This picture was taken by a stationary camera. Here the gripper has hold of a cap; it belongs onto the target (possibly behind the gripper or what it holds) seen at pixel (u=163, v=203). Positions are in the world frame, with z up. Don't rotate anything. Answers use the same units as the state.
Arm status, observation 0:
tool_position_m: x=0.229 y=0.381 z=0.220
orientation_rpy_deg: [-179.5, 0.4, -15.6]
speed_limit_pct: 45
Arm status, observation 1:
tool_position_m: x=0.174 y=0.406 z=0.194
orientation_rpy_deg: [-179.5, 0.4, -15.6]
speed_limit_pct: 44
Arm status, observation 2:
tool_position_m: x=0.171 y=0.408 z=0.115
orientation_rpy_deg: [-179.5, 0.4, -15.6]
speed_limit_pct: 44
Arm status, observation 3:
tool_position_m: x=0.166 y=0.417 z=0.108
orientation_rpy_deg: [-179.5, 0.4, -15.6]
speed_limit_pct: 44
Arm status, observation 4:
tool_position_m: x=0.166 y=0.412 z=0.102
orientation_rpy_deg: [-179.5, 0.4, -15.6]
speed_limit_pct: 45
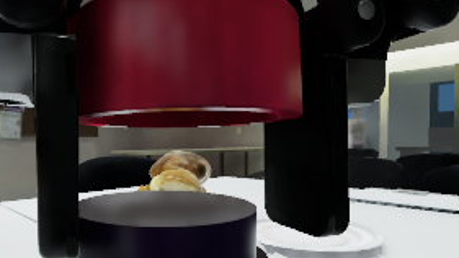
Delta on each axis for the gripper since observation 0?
x=-0.063 y=0.031 z=-0.118
